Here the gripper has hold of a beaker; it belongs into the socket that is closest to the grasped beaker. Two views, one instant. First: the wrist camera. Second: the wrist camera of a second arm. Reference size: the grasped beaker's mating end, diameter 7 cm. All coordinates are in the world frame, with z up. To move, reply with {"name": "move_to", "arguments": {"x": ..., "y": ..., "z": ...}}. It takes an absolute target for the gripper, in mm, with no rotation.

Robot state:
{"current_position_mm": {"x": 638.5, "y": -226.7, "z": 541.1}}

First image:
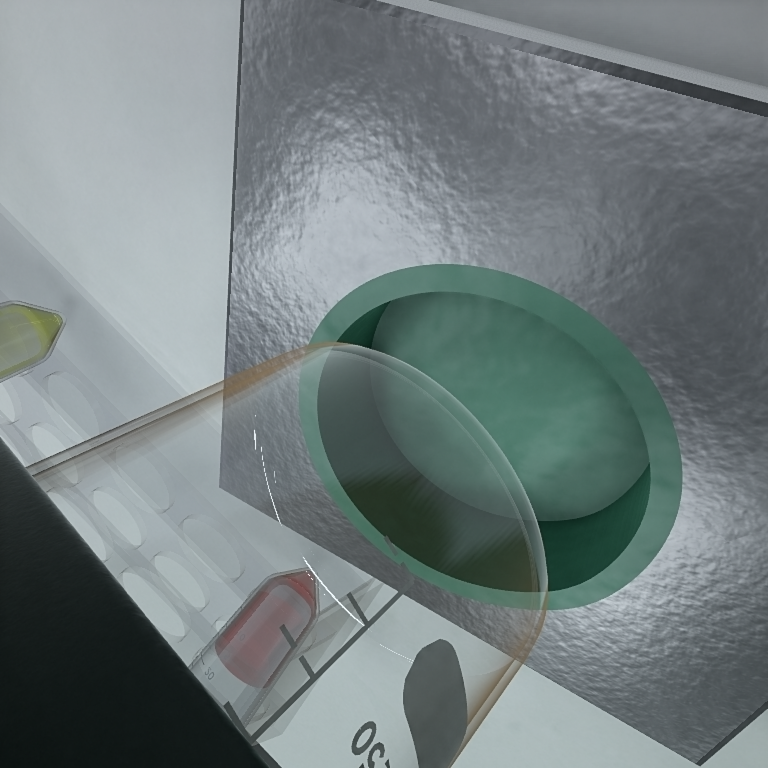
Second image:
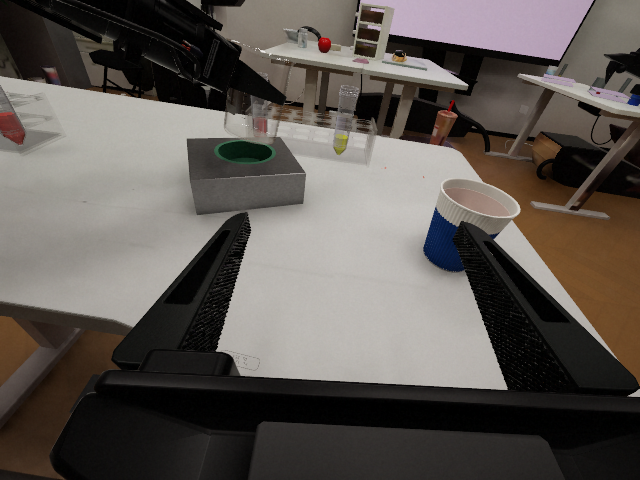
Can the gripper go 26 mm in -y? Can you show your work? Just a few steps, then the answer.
Now at {"x": 638.5, "y": -226.7, "z": 541.1}
Move by {"x": 0.0, "y": -26.0, "z": 0.0}
x: 638.5 + 0.0 = 638.5
y: -226.7 - 26.0 = -252.7
z: 541.1 + 0.0 = 541.1
=> {"name": "move_to", "arguments": {"x": 638.5, "y": -252.7, "z": 541.1}}
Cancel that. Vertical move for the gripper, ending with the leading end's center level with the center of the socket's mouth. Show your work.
Now at {"x": 638.5, "y": -226.7, "z": 541.1}
Move by {"x": 0.0, "y": 0.0, "z": -20.5}
x: 638.5 + 0.0 = 638.5
y: -226.7 + 0.0 = -226.7
z: 541.1 - 20.5 = 520.6
=> {"name": "move_to", "arguments": {"x": 638.5, "y": -226.7, "z": 520.6}}
